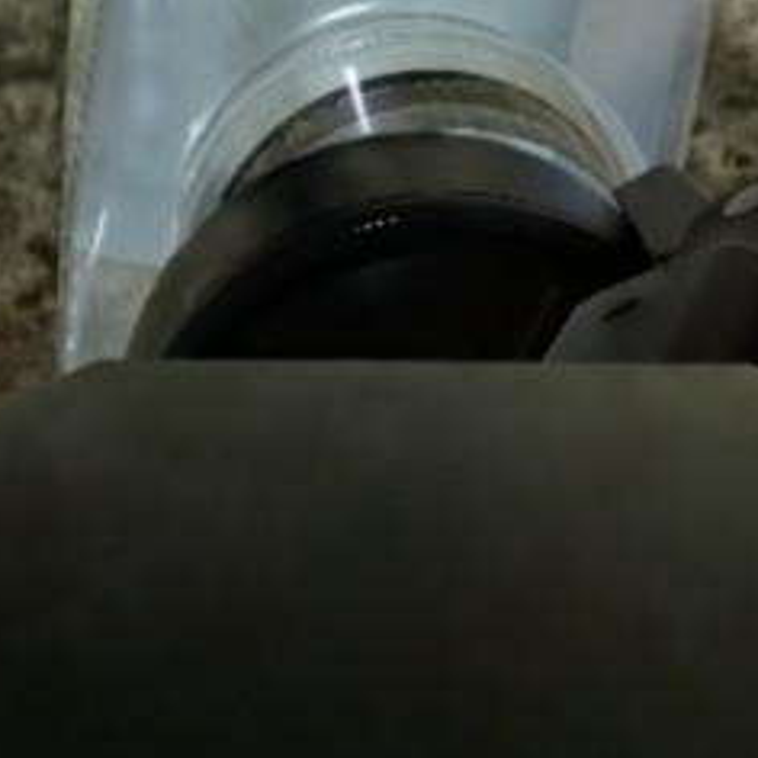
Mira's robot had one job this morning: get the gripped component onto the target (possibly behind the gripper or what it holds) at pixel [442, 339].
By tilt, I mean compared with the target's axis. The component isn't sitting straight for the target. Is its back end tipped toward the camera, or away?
Toward
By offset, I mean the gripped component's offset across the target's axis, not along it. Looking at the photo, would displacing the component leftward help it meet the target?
No
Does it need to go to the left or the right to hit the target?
right
